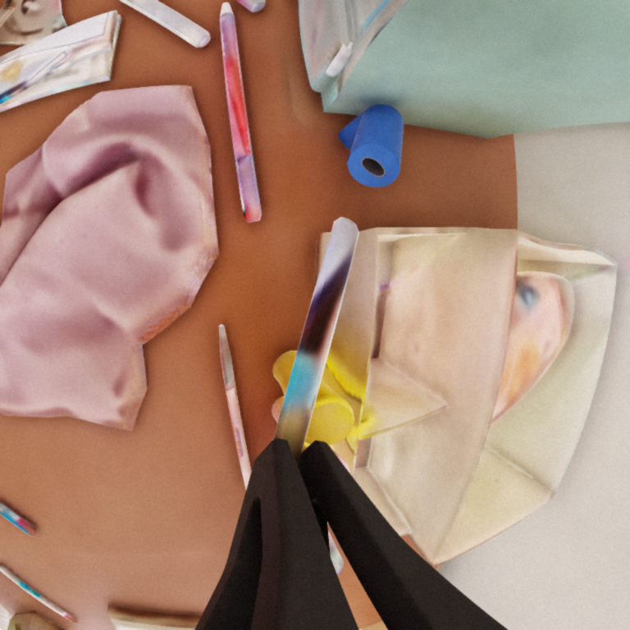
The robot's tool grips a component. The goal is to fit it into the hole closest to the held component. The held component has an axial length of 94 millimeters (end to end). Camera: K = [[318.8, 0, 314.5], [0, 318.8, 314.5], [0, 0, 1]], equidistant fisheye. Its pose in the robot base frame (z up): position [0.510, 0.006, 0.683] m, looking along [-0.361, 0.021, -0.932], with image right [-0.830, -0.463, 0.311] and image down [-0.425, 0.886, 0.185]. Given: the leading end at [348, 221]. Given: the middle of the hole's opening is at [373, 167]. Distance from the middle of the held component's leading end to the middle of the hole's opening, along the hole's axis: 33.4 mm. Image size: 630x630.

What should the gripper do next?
Tilt the component's rear end 14.8° toward the camera, pivoting on its leading end. Shift the component 4 mm right. Then guide it straight in.
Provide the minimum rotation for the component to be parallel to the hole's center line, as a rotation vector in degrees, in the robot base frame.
[13, 3, -5]
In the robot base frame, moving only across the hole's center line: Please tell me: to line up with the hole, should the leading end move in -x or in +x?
-x
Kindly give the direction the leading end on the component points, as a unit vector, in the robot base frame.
[0.11, -0.95, -0.30]
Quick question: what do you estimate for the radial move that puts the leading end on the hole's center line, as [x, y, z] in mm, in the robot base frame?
[-3.9, -0.8, 1.3]
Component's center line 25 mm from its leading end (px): [328, 296]
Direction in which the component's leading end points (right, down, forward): [0.26, -0.94, 0.22]
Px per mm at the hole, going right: 2.6
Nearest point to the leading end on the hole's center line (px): [360, 225]
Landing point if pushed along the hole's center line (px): [363, 163]
